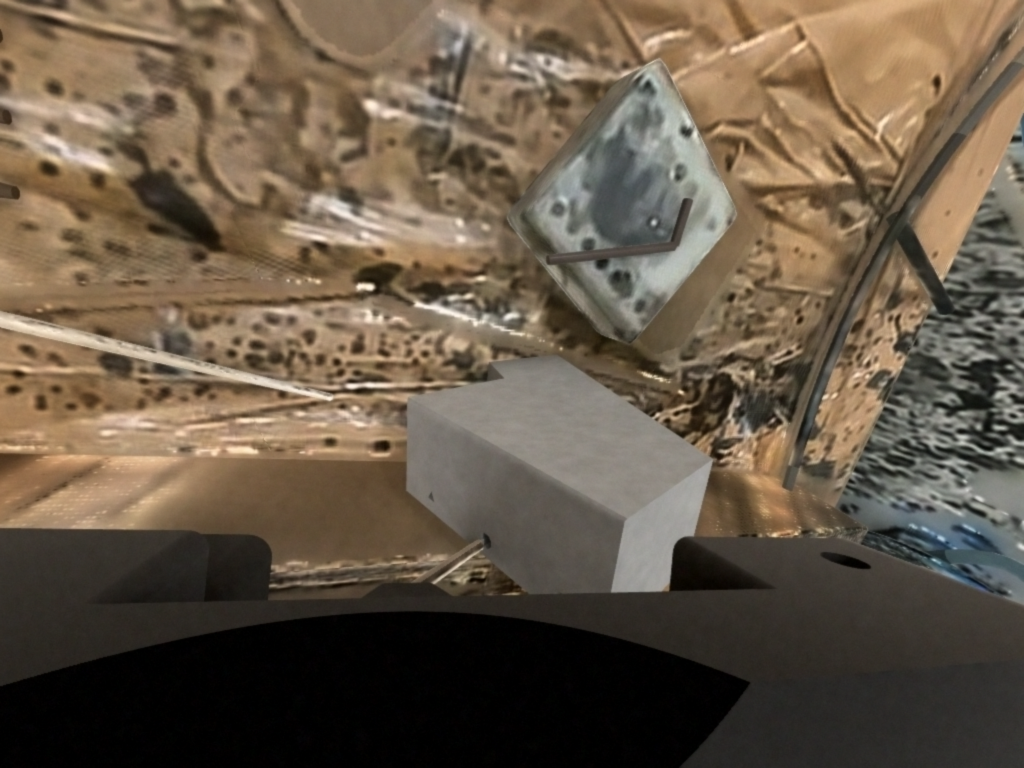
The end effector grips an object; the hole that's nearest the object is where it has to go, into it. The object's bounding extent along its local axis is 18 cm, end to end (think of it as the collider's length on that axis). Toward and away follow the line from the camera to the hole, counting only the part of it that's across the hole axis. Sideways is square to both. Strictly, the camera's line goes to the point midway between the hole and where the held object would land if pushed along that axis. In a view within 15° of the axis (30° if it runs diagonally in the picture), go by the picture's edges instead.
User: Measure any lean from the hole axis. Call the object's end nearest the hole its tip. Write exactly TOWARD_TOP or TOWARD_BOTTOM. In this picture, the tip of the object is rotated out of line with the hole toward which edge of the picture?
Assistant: TOWARD_TOP
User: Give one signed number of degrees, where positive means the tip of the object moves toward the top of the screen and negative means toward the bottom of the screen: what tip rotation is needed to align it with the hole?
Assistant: -5
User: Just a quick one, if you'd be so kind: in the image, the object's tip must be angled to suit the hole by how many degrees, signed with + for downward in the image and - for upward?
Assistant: +5°
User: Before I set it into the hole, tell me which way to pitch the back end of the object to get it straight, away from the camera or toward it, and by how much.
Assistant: Away from the camera by 7°
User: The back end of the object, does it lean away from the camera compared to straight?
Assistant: No
